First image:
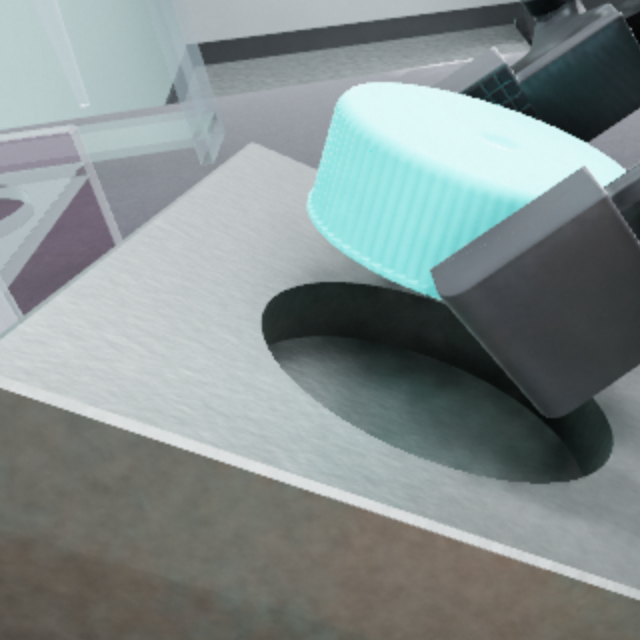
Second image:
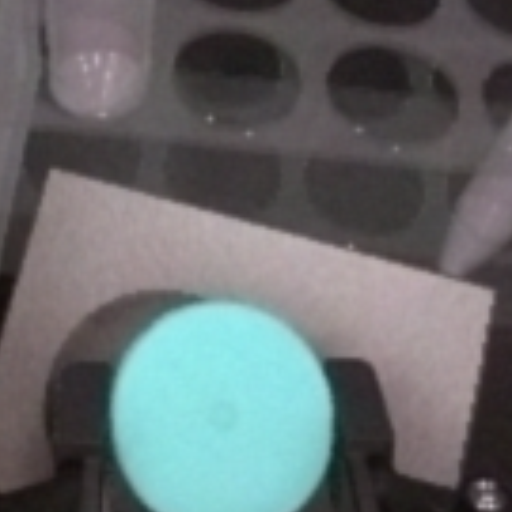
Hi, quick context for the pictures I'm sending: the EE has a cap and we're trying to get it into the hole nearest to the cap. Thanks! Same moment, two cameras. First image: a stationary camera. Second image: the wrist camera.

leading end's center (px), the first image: (468, 244)
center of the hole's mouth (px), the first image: (449, 374)
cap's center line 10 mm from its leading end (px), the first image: (493, 163)
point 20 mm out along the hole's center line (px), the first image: (522, 216)
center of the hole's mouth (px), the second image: (159, 408)
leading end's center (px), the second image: (217, 413)
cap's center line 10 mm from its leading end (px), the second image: (221, 415)
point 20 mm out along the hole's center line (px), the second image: (163, 429)
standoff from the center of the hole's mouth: 12.2 mm
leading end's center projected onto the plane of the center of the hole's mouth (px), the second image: (211, 401)
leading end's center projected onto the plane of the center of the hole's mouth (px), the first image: (427, 334)

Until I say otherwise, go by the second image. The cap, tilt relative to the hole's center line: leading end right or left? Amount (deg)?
1° right

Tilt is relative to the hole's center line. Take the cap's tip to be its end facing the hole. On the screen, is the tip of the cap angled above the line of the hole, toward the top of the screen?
No

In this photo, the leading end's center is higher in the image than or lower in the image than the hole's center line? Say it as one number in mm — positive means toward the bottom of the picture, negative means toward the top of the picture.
-1.1

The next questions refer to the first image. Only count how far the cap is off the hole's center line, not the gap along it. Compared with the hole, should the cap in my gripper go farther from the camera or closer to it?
It should go closer to the camera.

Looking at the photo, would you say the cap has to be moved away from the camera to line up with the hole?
No
